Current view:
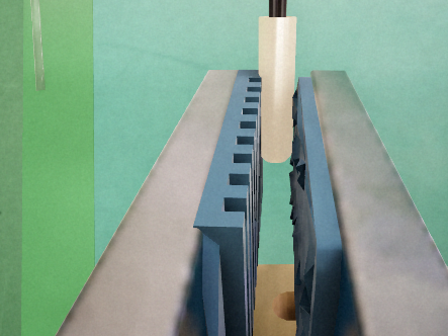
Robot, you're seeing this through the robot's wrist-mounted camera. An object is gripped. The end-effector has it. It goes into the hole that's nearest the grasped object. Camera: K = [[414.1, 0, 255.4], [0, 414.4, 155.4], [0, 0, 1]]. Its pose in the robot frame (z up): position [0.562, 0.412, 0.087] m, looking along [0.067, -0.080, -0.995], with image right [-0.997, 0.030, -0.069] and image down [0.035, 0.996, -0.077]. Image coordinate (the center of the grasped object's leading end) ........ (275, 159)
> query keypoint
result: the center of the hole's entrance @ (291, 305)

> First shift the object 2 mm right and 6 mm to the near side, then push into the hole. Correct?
Not yet. Swing the object's tail end 3.2° left and 2.5° to the near side, pivoting on its leading end. Then make that move, and push it straight in.
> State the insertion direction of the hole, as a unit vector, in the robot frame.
[0.00, 0.89, -0.45]
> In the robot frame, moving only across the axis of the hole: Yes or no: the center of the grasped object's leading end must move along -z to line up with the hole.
no
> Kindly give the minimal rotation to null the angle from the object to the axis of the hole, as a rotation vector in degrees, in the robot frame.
[-3, 1, 3]
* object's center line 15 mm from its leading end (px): (276, 70)
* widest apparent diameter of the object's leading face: 33 px
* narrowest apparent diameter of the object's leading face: 11 px
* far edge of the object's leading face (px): (275, 153)
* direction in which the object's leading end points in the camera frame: [0.00, 0.94, 0.34]
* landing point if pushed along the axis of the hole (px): (280, 282)
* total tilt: 4.0°
